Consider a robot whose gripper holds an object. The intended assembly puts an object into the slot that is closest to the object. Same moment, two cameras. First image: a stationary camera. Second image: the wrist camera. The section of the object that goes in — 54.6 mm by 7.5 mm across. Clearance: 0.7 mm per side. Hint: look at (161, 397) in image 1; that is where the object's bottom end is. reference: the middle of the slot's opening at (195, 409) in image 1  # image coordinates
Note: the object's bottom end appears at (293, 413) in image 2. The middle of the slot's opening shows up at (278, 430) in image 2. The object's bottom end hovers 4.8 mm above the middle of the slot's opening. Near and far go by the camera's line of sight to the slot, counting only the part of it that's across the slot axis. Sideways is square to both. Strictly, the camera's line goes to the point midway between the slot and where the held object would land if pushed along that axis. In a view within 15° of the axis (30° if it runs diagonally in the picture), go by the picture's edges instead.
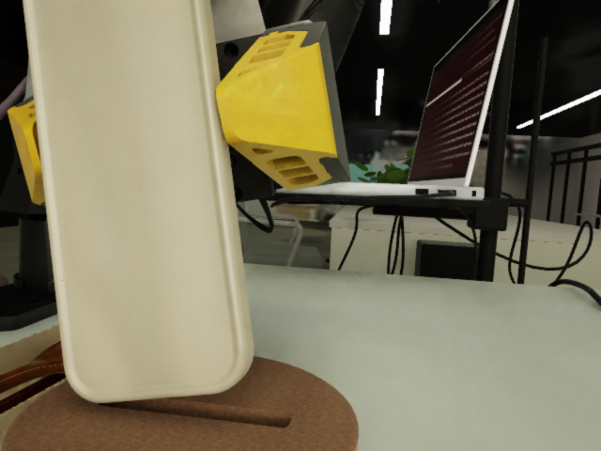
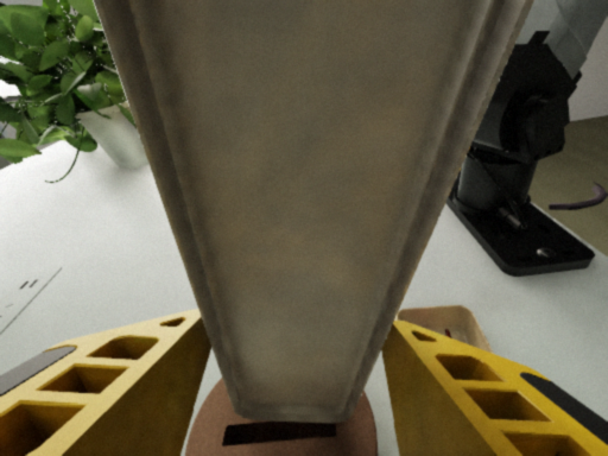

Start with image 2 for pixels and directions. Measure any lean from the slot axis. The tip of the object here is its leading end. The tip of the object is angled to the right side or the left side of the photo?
It is angled to the left side.

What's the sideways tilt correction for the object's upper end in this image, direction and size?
Left, 8°

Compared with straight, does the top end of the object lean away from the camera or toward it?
toward

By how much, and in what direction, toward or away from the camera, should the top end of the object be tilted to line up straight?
10° away from the camera

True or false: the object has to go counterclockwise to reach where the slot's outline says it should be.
True.

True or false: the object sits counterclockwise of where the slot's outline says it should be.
False.
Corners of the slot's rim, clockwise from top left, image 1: (95, 405), (112, 391), (293, 413), (288, 428)
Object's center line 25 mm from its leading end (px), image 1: (150, 308)
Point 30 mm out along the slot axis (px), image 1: (199, 306)
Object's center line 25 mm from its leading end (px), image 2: (294, 393)
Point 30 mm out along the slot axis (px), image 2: (263, 402)
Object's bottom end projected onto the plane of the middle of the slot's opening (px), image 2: (295, 417)
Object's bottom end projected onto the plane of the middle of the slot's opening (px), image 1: (160, 414)
